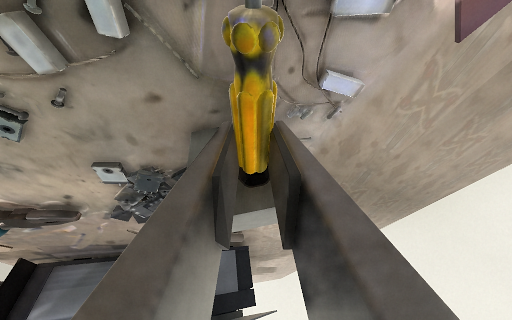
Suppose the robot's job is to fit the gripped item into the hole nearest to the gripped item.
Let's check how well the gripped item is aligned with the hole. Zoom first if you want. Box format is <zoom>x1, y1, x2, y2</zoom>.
<zoom>150, 50, 330, 230</zoom>
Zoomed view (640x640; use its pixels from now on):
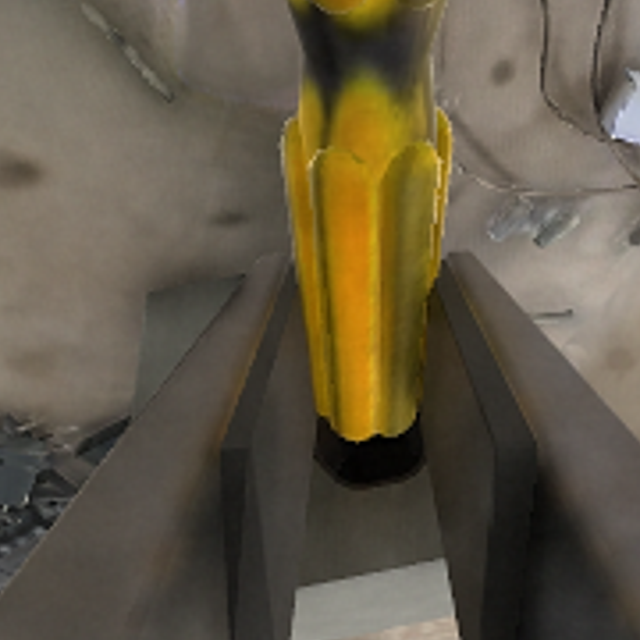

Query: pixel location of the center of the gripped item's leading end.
[368, 405]

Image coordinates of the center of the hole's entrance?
[372, 433]

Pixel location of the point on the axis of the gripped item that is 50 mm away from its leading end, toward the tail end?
[366, 110]

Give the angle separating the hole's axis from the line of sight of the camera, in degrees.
36 degrees

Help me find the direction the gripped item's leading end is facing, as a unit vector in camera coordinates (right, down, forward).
[-0.01, 0.63, 0.77]

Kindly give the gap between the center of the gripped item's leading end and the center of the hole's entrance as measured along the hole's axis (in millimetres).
5.8 mm

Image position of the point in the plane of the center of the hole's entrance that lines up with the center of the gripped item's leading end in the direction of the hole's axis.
[372, 426]

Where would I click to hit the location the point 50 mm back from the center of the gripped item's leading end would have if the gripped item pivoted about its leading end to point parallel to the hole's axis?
[312, 110]

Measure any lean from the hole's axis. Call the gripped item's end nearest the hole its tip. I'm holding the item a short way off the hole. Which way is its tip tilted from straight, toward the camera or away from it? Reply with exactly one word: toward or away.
away

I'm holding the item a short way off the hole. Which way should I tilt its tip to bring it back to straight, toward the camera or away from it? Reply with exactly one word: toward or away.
toward
